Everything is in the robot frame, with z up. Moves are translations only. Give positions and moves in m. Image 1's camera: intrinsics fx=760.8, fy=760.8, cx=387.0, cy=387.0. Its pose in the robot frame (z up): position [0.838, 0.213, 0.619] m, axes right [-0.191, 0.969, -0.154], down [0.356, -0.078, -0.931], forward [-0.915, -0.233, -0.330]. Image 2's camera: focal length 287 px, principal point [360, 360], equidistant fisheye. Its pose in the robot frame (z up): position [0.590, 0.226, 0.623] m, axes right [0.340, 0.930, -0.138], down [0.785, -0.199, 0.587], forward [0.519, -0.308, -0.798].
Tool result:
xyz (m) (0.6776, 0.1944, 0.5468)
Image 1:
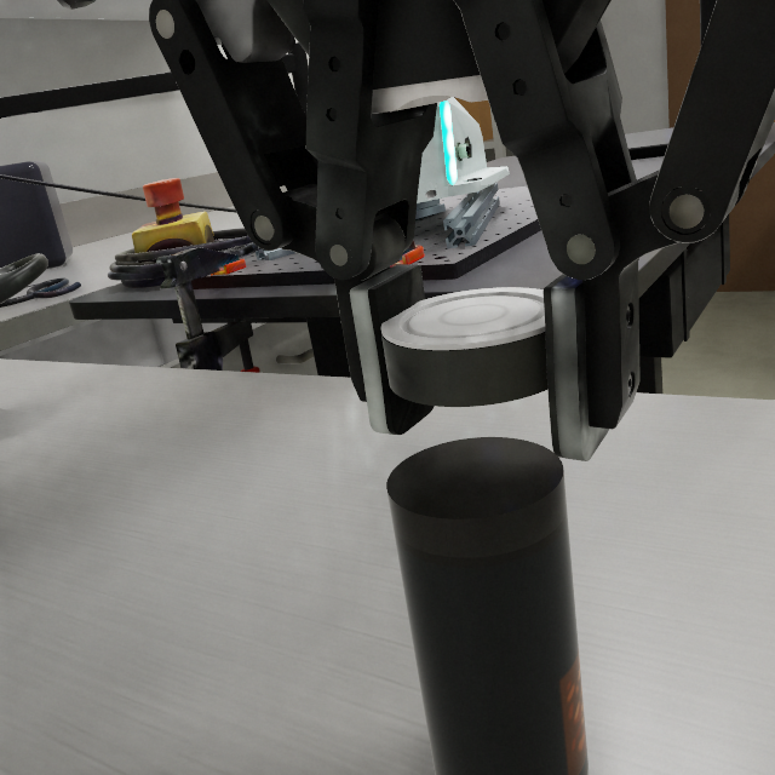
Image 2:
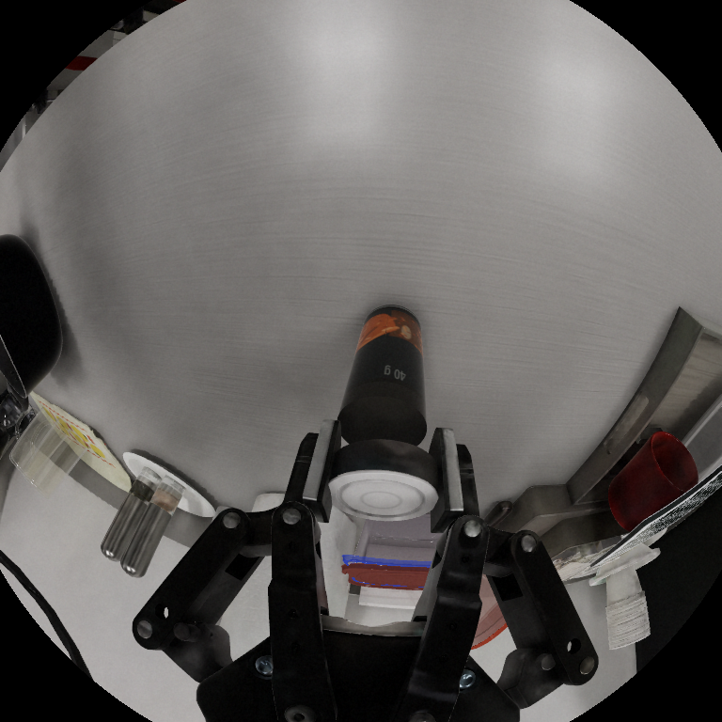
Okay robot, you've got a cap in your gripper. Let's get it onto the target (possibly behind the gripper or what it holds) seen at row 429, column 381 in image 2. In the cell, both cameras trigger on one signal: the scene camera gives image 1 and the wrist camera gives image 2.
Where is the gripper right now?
(0.6776, 0.1944, 0.5468)
